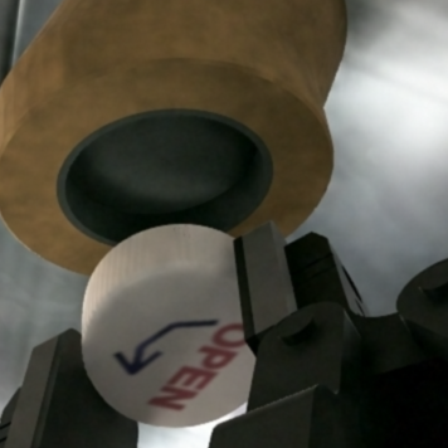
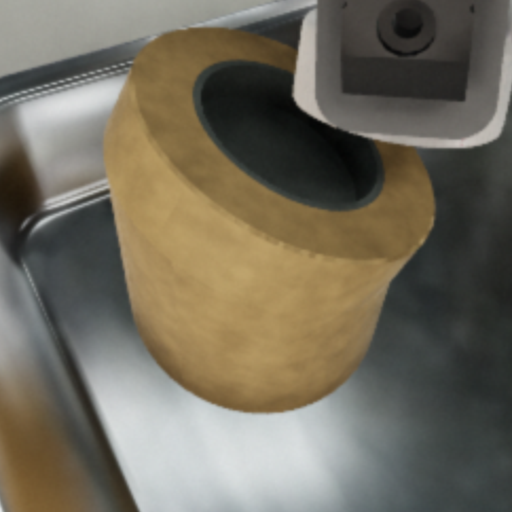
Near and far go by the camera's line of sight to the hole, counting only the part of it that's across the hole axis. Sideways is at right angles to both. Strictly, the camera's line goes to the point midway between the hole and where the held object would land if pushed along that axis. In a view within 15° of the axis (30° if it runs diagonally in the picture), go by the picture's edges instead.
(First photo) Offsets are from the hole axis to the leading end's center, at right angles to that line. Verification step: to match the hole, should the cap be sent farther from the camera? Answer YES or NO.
NO
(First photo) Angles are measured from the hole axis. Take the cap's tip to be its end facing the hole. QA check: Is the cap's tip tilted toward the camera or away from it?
The tip is tilted 25° away from the camera.
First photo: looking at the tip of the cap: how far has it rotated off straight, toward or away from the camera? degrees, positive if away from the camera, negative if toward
+25°
